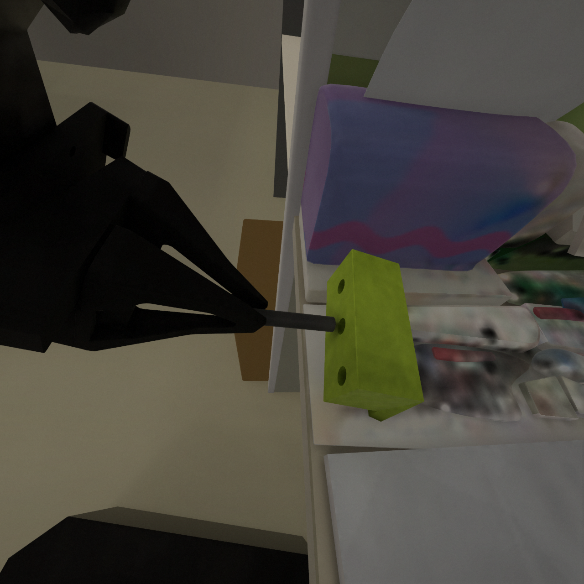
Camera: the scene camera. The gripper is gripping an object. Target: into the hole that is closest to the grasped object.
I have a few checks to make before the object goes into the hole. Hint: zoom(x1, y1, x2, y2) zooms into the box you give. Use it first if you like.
zoom(260, 280, 360, 380)
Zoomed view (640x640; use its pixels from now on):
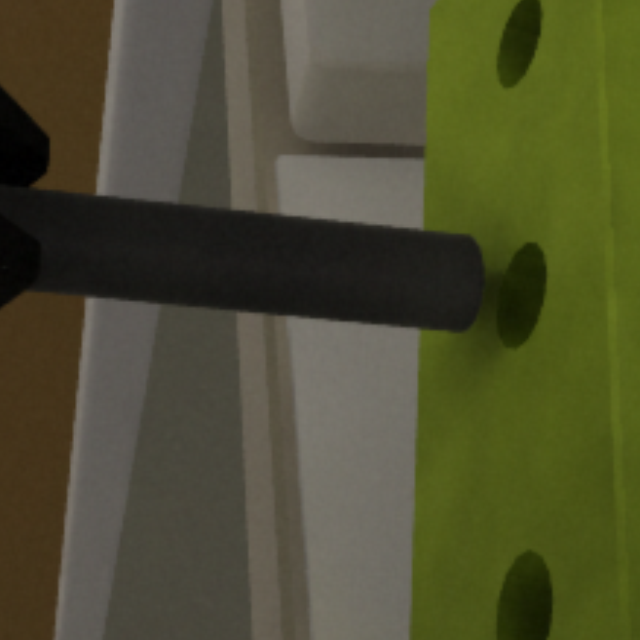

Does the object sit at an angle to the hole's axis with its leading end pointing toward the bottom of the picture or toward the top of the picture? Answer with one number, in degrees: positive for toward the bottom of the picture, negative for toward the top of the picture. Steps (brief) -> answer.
Leading end at (470, 284)
30 mm back along its center line: (150, 251)
If it were straight, that would be at (160, 208)
The difference has a component of 45.1 px toward the bottom of the picture
At about 11.28 px/mm, that's 45.1 / 11.28 = 4.0 mm
Its rear end leans asin(4.0 / 30) = 8° that way, so its leading end points toward the top of the picture
Final answer: -8

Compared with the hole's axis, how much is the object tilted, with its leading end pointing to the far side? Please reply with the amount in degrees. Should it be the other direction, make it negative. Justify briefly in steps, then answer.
If it were straight, the object would be seen about 68° from end-on
It's seen about 71° from end-on
Its rear end leans 71 - 68 = 3° to the far side, so its leading end points to the near side
Final answer: -3

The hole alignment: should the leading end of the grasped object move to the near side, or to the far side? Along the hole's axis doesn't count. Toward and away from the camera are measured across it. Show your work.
Leading end at (470, 284), hole at (521, 295)
Gap along the axis ≈ 3.1 mm
Pushed straight in, it lands at (501, 291)
Its miss has a component of 19.8 px to the far side
Scale that way ≈ 4.48 px/mm
Offset = 19.8 / 4.48 = 4.4 mm
Final answer: Near side

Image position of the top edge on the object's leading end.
(475, 234)

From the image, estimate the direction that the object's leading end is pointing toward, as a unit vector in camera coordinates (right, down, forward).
[0.98, 0.12, 0.16]

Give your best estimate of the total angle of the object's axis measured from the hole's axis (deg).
8°
